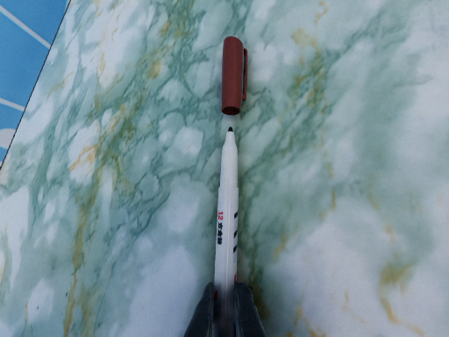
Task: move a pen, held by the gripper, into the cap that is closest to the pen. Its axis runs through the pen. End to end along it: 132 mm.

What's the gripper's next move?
Shift the pen 2.1 mm toward the camera. Then guide it straight in.

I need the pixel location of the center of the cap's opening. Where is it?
[231, 111]

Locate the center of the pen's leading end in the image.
[230, 126]

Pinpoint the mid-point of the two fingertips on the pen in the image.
[225, 296]

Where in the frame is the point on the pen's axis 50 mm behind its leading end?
[227, 222]

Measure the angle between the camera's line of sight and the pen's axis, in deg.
67 degrees

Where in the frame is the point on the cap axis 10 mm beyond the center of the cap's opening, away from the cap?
[230, 128]

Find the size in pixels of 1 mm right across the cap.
1.9

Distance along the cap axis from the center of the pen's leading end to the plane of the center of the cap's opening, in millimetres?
8.0 mm

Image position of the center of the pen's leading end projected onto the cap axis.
[230, 125]

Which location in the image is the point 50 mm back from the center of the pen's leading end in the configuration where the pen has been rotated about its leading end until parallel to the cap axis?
[227, 222]

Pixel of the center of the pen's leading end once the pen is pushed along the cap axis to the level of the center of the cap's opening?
[231, 112]
